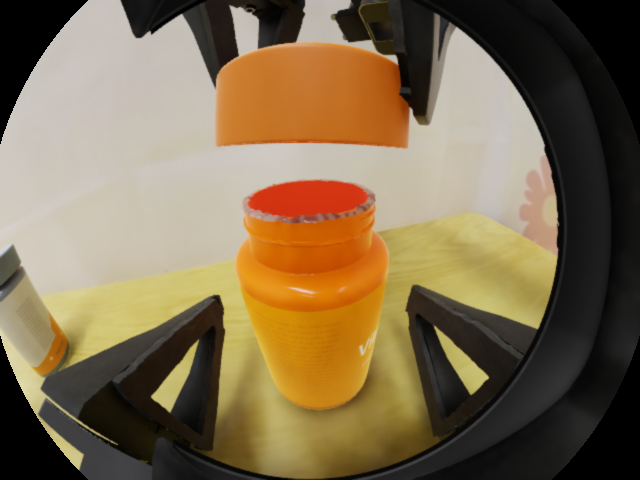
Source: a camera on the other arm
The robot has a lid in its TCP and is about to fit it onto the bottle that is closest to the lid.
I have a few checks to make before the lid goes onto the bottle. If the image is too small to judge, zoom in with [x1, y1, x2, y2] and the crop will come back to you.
[150, 10, 480, 340]
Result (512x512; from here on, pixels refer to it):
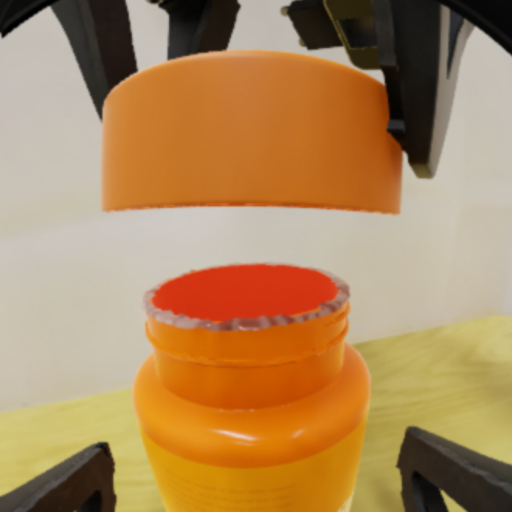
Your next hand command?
Swing the lid's top 3 degrees left and 4 degrees to the near side, pivoting on its bottom. Move the lid 1.6 mm left and 3.2 mm to the far side. Then slide it straight on.
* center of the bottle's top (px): [246, 284]
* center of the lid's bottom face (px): [251, 205]
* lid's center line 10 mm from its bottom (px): [252, 150]
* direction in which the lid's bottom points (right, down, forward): [-0.02, 0.91, 0.41]
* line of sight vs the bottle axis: 74 degrees
